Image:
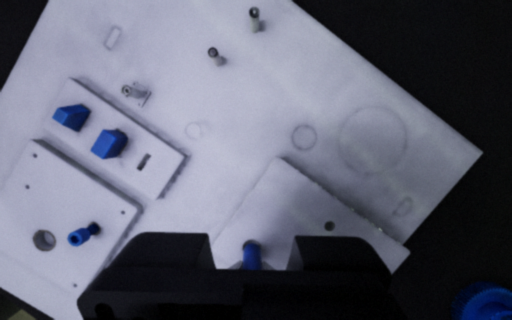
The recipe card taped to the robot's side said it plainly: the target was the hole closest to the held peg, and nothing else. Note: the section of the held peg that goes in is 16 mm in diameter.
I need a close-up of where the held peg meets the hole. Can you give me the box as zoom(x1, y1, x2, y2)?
zoom(200, 200, 300, 300)
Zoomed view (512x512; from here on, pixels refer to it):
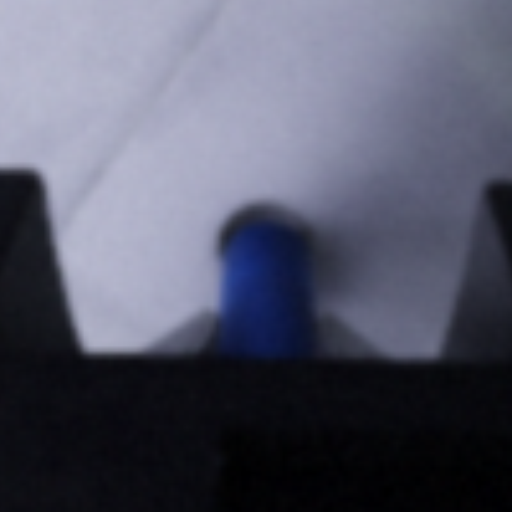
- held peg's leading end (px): (268, 263)
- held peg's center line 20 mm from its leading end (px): (265, 341)
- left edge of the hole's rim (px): (218, 246)
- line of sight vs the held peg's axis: 33 degrees
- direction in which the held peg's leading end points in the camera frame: [0.00, -0.13, 0.99]
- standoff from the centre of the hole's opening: 1.8 mm
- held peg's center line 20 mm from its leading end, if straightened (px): (265, 341)
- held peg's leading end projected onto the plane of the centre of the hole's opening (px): (268, 256)
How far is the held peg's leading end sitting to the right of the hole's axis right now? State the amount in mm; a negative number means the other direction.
0.5
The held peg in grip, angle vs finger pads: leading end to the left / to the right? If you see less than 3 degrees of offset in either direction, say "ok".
ok
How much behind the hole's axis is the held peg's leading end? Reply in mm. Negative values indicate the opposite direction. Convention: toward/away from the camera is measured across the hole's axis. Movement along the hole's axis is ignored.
1.6
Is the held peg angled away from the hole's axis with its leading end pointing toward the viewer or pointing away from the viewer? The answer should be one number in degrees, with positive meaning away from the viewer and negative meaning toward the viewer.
0
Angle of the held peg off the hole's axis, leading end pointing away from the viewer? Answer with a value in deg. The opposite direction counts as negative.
0
